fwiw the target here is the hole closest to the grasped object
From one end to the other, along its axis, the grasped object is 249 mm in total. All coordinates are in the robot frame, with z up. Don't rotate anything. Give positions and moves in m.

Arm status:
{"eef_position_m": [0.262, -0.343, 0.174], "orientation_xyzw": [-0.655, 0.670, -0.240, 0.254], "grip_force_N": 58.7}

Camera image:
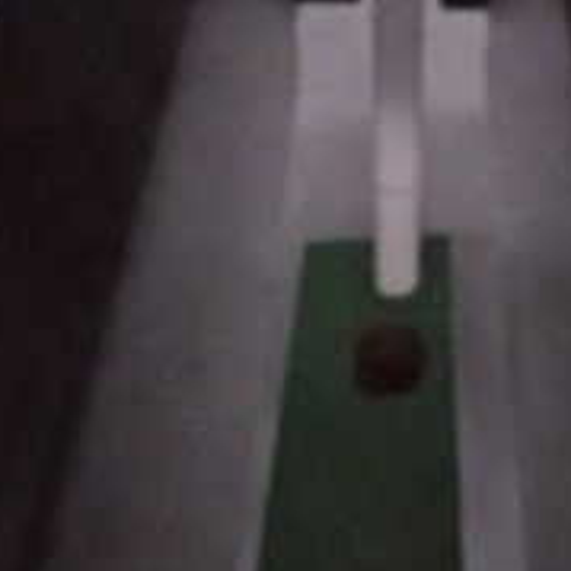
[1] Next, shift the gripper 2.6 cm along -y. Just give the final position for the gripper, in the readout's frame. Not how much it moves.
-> [0.262, -0.369, 0.174]
